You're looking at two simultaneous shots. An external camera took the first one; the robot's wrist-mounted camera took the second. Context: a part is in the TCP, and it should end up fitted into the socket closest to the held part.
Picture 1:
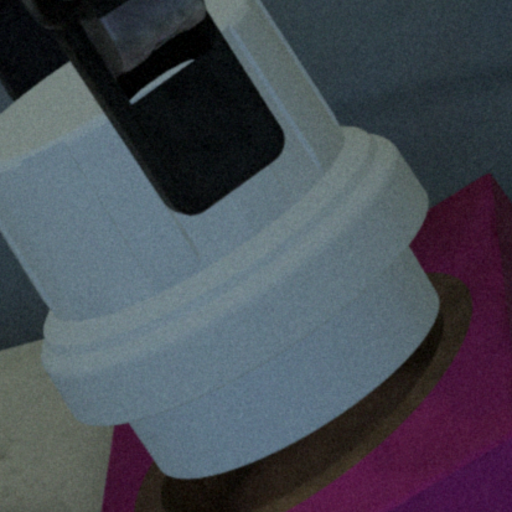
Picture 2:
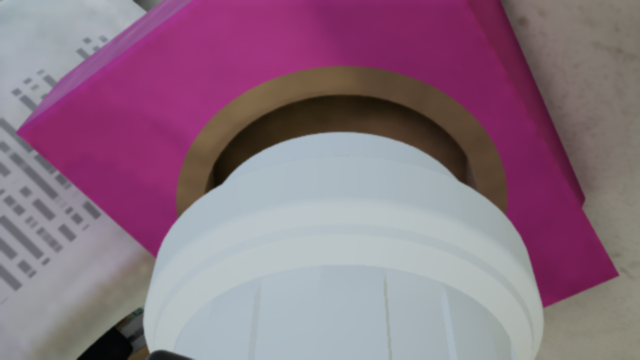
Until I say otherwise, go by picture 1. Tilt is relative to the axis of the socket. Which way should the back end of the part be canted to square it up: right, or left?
It should be canted left.
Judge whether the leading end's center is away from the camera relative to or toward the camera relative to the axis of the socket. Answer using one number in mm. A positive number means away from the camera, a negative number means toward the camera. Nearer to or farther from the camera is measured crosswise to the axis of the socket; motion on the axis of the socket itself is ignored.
1.7
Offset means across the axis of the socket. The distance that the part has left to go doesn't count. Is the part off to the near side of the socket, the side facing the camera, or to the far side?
far
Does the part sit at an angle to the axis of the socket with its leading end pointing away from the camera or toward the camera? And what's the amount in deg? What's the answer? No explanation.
Toward, 3 degrees
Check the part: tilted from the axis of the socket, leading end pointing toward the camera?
Yes
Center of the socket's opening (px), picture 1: (300,406)
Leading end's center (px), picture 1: (297,380)
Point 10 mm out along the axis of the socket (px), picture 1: (268,364)
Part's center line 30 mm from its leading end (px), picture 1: (209,240)
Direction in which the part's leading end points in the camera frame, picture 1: [0.51, 0.81, 0.28]
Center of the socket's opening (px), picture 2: (341,218)
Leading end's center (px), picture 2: (340,239)
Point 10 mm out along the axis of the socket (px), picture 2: (342,248)
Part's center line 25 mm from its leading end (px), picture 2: (341,335)
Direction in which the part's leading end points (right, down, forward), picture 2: [0.02, -0.64, 0.77]
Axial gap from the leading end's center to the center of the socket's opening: 3.6 mm
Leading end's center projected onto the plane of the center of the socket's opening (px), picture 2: (340,229)
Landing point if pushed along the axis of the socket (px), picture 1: (309,395)
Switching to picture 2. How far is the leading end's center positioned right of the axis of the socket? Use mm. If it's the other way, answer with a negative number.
-0.4
